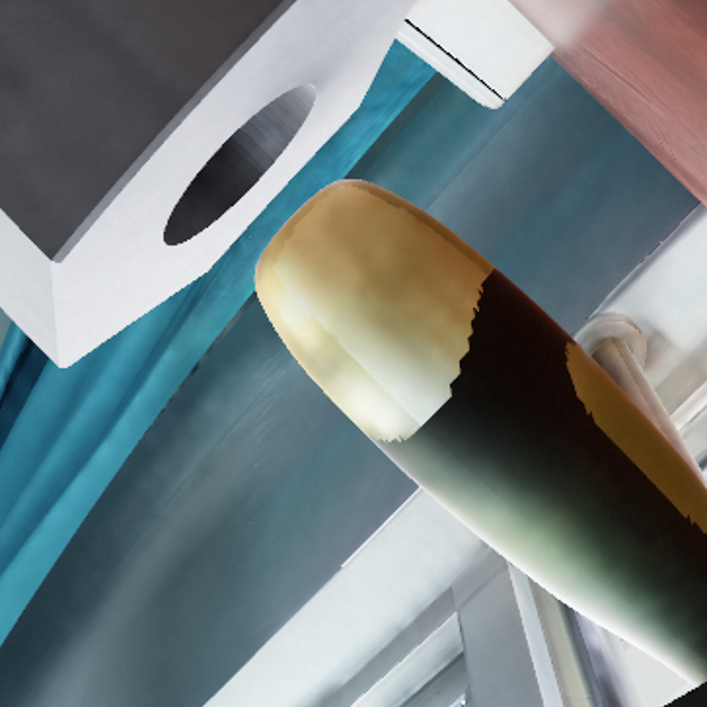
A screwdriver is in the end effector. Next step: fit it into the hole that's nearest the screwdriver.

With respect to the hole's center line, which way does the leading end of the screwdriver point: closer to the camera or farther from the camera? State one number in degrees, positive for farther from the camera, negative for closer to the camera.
-1

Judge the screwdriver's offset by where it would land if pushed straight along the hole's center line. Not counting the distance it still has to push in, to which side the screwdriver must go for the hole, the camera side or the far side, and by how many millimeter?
To the camera side, 3.7 mm.
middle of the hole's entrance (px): (240, 166)
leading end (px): (290, 218)
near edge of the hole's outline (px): (220, 146)
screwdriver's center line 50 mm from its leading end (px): (658, 561)
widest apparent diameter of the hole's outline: 217 px
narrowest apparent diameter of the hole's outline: 51 px
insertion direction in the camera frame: [-0.73, -0.68, -0.09]
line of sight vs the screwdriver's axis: 81°
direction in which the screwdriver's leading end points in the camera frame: [-0.73, -0.68, -0.10]
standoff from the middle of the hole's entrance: 6.3 mm
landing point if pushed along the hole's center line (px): (244, 175)
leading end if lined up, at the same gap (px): (288, 210)
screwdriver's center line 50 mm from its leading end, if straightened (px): (659, 564)
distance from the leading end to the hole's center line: 3.7 mm
